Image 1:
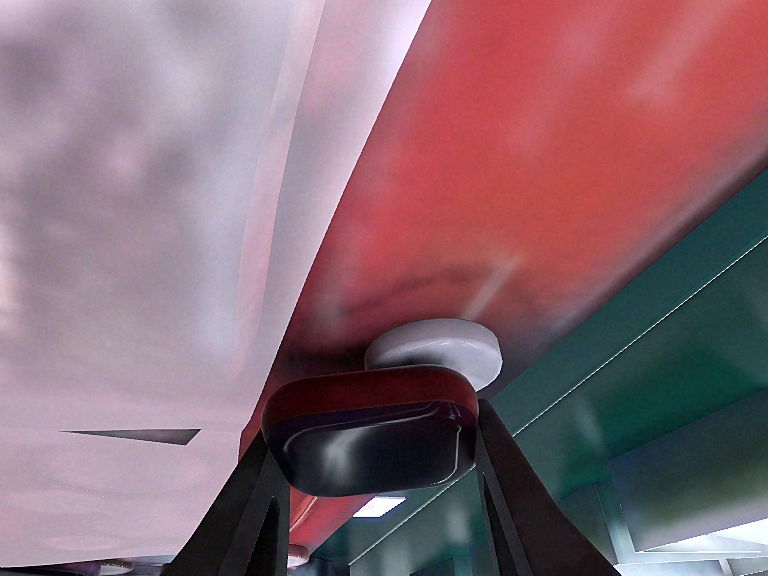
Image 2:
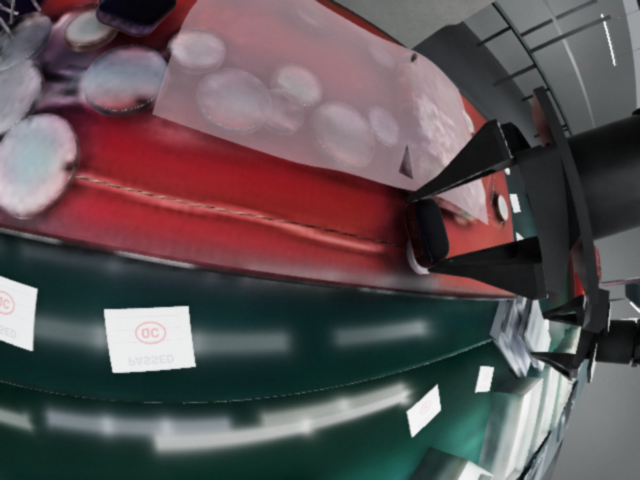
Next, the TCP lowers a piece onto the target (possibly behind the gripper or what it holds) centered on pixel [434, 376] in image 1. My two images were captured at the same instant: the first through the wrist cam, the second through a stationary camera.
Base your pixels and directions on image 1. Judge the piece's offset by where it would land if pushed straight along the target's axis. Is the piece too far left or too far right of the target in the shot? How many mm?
Left, 14.1 mm
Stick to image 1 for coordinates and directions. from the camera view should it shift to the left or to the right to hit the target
to the right
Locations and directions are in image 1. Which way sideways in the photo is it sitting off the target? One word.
left
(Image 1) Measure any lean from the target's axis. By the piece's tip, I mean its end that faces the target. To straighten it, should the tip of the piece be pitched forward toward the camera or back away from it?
The tip should be pitched forward toward the camera.
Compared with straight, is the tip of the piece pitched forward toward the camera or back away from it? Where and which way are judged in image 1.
The tip is pitched back away from the camera.
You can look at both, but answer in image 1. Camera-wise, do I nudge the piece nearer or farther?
nearer
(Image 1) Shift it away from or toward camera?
Toward
